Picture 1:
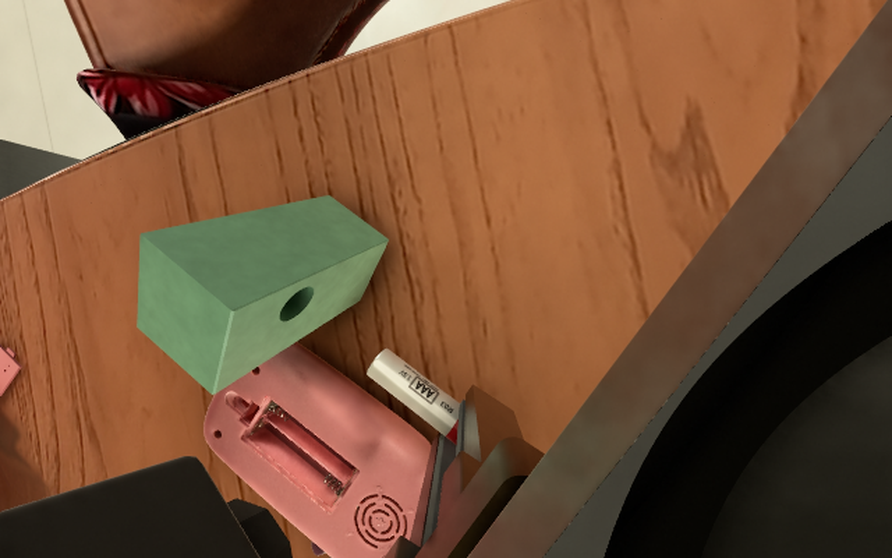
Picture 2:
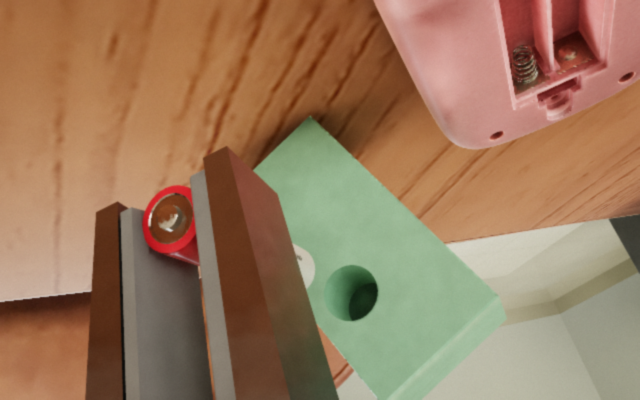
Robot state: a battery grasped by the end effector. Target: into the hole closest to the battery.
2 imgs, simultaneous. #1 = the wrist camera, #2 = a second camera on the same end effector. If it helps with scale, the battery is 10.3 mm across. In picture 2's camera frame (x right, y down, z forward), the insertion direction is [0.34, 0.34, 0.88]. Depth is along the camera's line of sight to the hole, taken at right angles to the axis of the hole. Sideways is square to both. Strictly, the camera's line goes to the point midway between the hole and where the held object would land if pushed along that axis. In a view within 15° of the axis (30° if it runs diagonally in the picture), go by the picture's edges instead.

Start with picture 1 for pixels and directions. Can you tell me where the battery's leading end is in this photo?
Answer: (376, 360)
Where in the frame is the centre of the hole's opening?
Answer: (297, 304)
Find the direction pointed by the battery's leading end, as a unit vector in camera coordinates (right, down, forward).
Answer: [-0.81, -0.56, 0.18]
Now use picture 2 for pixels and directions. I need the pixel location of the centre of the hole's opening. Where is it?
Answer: (350, 292)
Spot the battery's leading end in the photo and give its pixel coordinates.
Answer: (293, 271)
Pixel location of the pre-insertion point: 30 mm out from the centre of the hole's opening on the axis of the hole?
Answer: (309, 265)
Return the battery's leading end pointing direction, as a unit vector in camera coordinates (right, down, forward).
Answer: [0.37, 0.29, 0.89]
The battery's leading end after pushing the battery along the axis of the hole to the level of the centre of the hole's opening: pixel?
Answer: (342, 301)
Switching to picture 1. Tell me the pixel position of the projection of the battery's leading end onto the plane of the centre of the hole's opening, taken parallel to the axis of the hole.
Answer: (299, 298)
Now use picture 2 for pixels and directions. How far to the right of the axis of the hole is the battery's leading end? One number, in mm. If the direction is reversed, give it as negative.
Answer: -2.2
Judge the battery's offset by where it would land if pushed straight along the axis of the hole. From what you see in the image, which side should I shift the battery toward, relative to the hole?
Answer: The right
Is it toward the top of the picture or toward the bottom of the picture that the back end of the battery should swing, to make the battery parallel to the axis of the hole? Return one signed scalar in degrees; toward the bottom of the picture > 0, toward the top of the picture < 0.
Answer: -3
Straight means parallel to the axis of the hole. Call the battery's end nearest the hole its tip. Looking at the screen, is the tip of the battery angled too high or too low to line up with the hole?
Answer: Too high
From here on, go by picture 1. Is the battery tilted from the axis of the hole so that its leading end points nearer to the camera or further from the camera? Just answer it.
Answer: Further
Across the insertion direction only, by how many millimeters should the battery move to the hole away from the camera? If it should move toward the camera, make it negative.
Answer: +2.3 mm
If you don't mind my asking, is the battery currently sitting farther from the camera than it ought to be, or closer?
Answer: closer
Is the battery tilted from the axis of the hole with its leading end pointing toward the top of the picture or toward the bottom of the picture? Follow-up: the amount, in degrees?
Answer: 1° down
